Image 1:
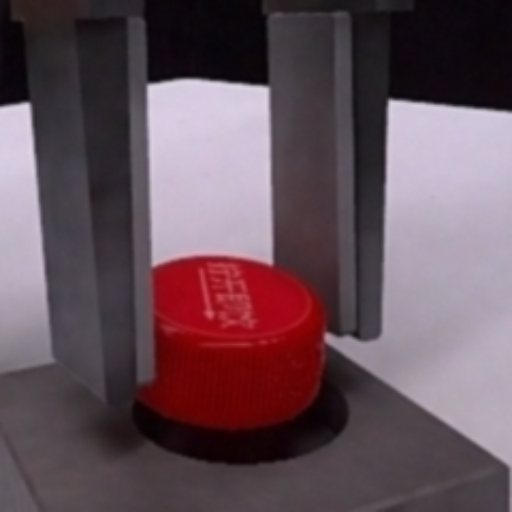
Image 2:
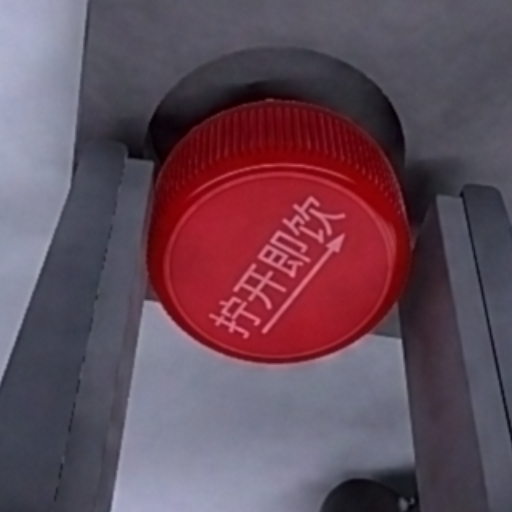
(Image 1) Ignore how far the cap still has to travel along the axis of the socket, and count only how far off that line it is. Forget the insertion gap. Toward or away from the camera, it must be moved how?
Toward the camera

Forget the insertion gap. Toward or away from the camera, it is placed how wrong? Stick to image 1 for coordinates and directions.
Too far away from the camera

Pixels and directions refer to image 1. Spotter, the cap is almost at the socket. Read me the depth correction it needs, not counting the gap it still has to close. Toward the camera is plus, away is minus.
+3.3 mm

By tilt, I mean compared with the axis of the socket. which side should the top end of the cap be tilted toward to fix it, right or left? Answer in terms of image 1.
left

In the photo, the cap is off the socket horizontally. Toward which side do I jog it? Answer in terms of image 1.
The right side

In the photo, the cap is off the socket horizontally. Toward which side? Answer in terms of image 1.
The left side

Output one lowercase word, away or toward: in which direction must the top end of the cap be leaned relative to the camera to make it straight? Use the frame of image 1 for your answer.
away

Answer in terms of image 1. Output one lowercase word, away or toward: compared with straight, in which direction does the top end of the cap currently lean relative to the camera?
toward
